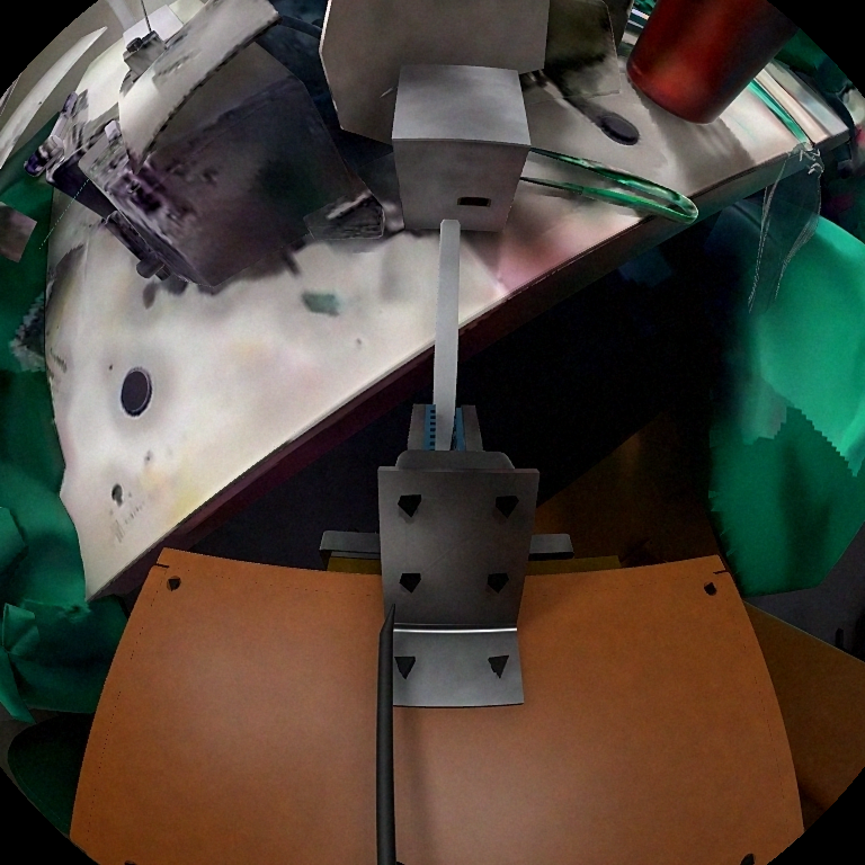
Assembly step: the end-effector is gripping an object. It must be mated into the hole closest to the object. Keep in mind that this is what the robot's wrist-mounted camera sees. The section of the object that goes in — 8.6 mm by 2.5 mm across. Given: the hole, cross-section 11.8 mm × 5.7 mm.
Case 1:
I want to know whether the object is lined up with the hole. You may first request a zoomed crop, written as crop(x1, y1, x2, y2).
crop(380, 160, 520, 300)
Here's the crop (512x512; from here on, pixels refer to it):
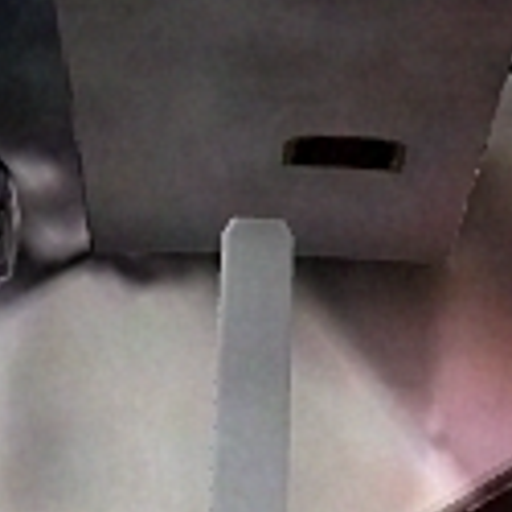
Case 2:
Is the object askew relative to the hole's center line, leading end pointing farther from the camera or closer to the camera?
closer
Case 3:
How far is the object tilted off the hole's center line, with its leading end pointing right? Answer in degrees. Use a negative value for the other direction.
1
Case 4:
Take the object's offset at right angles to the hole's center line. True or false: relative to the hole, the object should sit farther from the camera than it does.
False
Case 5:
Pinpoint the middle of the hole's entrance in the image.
[344, 152]
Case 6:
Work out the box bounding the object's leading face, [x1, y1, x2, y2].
[224, 217, 290, 224]
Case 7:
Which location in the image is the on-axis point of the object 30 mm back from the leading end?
[252, 471]
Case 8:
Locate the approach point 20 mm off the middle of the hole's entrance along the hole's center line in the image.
[348, 295]
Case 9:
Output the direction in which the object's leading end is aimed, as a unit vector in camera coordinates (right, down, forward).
[0.02, -0.96, -0.27]
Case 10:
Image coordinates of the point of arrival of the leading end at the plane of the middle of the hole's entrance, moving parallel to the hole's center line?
[257, 161]
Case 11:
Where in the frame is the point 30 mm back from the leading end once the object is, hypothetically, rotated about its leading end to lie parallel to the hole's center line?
[256, 451]
